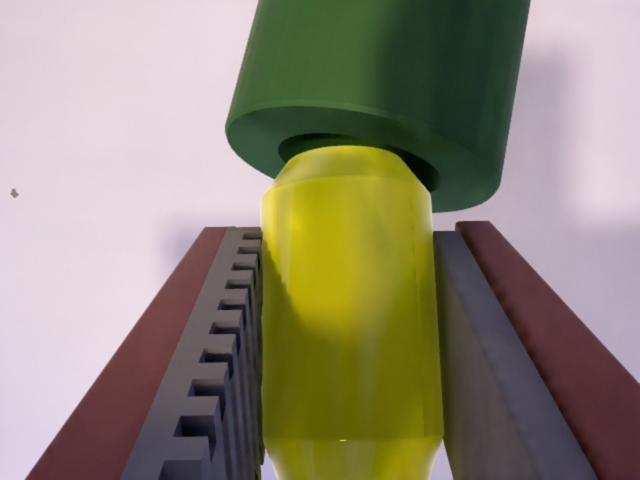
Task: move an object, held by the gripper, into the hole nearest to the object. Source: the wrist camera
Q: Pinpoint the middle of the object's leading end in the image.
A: (343, 165)
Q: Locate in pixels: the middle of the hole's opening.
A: (358, 168)
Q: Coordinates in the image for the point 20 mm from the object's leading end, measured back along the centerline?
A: (350, 344)
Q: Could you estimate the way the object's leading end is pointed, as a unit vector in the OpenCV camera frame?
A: [-0.03, -0.97, 0.23]
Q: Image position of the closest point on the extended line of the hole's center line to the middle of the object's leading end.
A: (352, 197)
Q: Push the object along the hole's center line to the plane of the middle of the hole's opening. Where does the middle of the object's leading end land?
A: (350, 132)
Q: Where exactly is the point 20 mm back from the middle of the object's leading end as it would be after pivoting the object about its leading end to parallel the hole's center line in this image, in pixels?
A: (304, 340)
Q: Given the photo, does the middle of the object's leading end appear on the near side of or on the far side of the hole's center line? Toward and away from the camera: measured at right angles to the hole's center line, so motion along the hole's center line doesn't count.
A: near side
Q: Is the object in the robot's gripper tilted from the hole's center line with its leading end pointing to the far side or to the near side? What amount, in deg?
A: 1 degree to the far side
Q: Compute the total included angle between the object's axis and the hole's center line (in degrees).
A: 14
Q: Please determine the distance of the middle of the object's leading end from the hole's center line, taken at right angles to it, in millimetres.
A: 11.8
